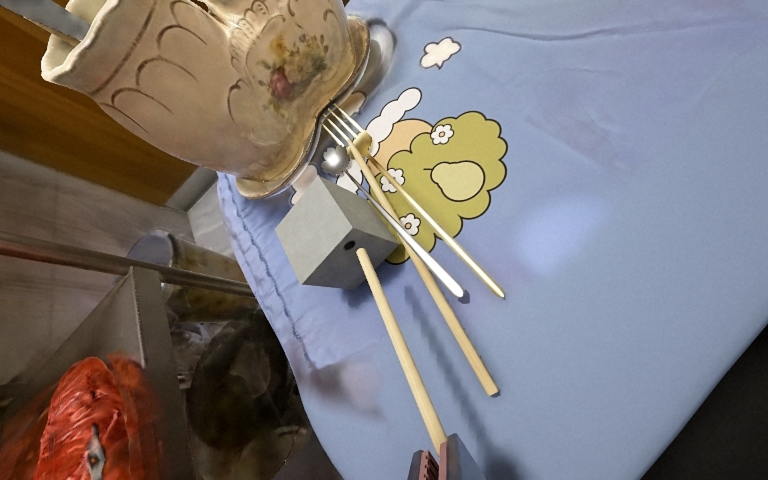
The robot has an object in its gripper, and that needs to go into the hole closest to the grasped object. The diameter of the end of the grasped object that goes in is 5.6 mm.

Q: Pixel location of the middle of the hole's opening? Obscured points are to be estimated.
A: (349, 245)
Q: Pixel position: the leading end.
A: (360, 250)
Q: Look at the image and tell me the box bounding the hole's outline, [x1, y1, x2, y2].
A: [344, 241, 355, 249]
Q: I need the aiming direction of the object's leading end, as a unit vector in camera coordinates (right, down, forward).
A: [-0.37, -0.76, 0.53]
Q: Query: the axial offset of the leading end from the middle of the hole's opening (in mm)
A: 9.6 mm
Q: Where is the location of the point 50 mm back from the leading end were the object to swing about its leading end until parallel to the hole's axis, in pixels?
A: (407, 323)
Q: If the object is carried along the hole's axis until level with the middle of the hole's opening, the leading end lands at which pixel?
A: (352, 238)
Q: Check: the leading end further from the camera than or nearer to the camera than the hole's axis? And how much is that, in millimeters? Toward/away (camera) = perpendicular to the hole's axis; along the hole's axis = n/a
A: Nearer, 4.7 mm
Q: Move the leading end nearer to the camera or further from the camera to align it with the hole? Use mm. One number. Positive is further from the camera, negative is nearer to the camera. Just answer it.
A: 4.7
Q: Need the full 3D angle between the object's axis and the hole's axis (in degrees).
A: 9°
